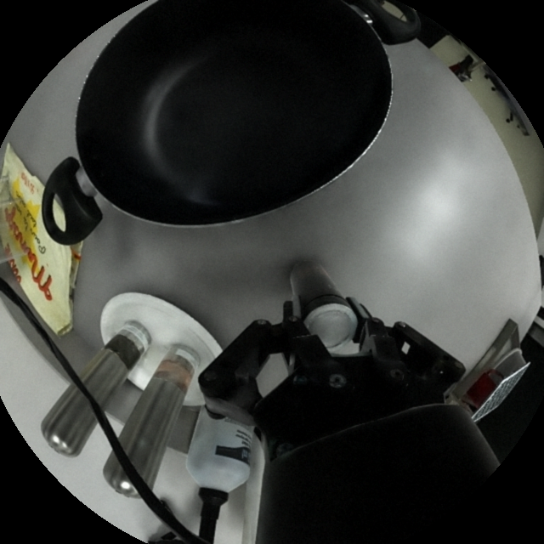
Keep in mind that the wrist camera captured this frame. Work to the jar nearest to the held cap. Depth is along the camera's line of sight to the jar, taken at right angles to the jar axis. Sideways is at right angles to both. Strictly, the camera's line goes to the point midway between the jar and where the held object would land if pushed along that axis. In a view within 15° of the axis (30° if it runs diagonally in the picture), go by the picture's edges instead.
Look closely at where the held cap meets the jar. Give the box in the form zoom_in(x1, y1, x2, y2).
zoom_in(270, 260, 380, 370)
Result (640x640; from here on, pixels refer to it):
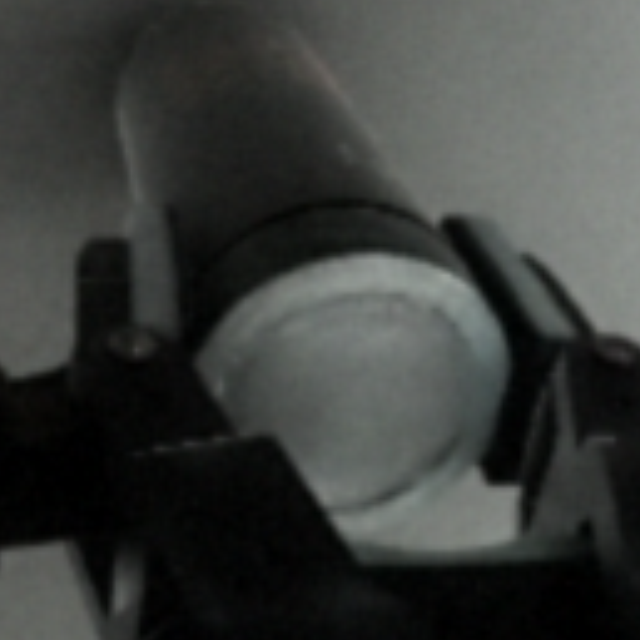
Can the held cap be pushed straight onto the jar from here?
Yes. It's lined up and straight, so slide it straight on.
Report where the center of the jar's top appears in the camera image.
(325, 340)
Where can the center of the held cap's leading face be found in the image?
(326, 352)
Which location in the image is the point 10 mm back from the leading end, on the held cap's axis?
(343, 396)
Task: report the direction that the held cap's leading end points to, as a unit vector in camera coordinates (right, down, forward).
[0.03, -0.32, 0.95]
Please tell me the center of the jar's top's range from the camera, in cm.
15.7 cm
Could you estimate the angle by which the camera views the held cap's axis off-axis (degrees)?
35 degrees
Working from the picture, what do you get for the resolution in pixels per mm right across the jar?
7.8
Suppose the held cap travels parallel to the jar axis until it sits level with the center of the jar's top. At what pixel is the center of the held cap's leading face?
(321, 340)
